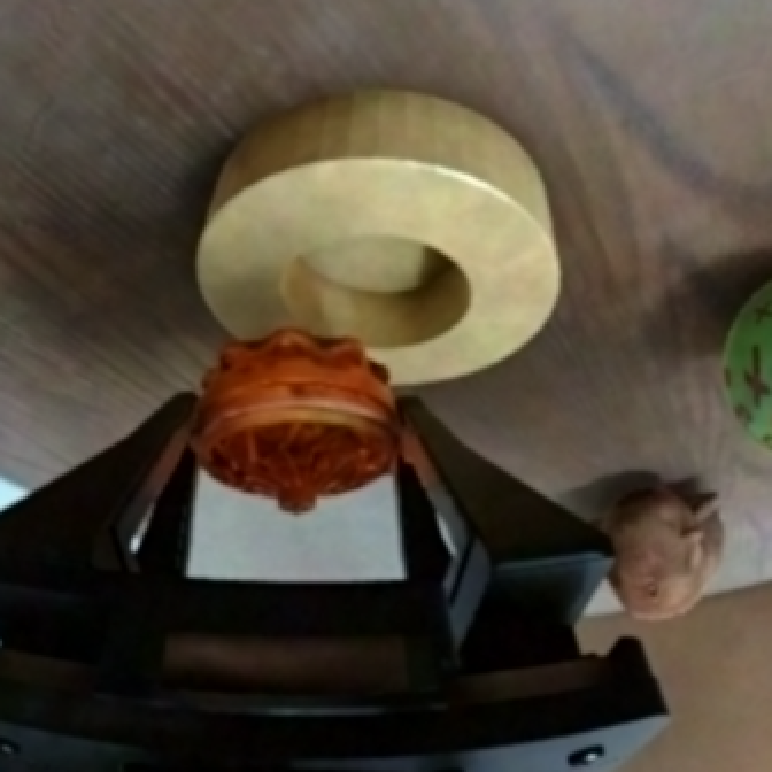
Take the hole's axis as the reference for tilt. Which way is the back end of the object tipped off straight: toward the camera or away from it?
The back end is tipped toward the camera.
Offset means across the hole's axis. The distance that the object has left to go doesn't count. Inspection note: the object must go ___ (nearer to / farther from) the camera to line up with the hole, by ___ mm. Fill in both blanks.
Nearer to, 5.8 mm
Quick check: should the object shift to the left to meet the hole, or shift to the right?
It should shift to the right.
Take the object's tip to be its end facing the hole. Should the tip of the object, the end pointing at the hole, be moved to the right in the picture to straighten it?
Yes
